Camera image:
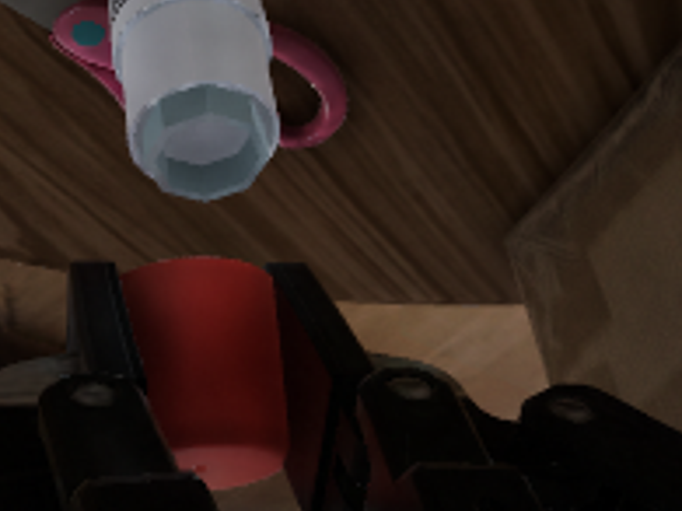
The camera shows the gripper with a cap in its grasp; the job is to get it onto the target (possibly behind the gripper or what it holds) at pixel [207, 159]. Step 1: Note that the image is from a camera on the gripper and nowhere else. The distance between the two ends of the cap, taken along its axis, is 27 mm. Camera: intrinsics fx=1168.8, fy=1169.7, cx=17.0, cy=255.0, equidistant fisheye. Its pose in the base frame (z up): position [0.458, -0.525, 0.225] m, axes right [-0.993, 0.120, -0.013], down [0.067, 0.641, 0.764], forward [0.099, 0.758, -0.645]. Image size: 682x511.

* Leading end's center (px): (187, 296)
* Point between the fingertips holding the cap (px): (184, 324)
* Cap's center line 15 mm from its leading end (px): (195, 392)
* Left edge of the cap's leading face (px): (98, 304)
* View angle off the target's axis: 46°
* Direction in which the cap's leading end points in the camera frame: [-0.02, -0.89, 0.45]
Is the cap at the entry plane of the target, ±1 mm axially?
No
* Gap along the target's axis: 17.7 mm
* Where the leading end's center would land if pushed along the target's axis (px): (178, 207)
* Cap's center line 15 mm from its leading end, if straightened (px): (195, 381)
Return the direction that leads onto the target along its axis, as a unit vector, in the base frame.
[0.00, 0.00, -1.00]
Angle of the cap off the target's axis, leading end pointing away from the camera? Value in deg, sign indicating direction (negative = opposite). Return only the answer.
-13
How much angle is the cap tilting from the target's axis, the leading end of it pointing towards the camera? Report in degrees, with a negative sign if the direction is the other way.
13
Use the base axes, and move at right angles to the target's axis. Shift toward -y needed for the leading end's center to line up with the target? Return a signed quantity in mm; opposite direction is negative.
10.2
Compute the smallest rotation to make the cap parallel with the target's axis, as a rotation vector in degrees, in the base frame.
[13, 0, 0]
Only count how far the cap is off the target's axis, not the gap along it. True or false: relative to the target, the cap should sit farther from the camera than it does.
False
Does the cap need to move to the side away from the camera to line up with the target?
No
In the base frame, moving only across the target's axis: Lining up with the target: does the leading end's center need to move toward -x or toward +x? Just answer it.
-x
